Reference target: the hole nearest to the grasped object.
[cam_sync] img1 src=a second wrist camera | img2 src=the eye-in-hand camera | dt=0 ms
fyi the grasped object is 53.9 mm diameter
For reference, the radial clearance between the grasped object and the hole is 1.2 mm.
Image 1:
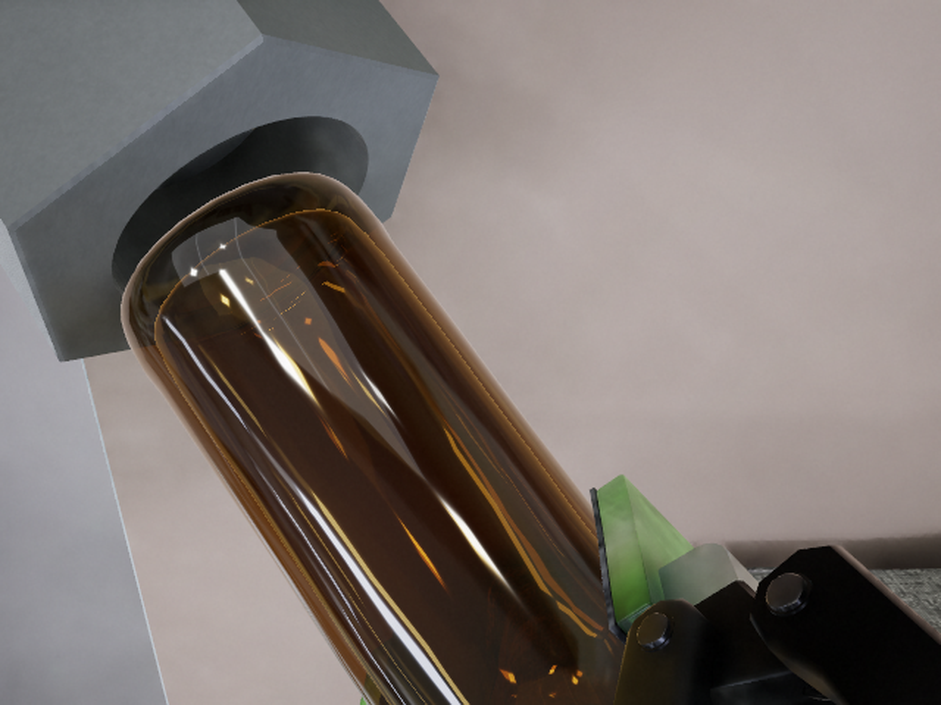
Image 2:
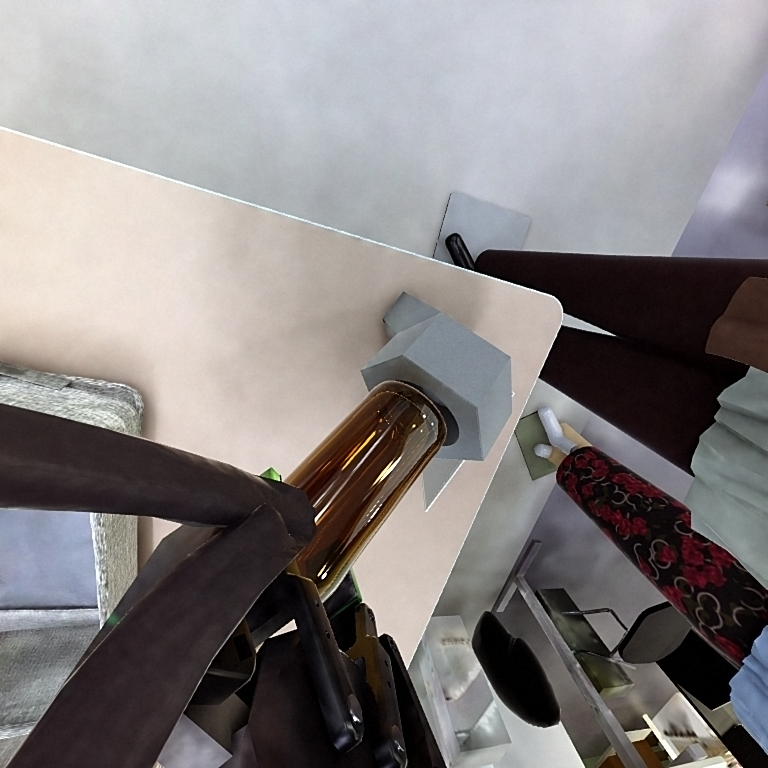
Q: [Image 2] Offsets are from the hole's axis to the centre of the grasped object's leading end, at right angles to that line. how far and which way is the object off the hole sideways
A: 4.5 mm left
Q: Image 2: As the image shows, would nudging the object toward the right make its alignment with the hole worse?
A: No
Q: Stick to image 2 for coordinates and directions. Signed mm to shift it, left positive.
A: -4.5 mm
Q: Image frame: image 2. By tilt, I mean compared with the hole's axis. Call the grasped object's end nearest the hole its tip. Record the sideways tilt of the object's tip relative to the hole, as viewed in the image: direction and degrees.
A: Right, 2°
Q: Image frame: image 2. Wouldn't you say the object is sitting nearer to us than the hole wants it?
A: Yes
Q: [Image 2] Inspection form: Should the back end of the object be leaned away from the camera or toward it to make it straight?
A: The back end should be leaned 2° toward the camera.
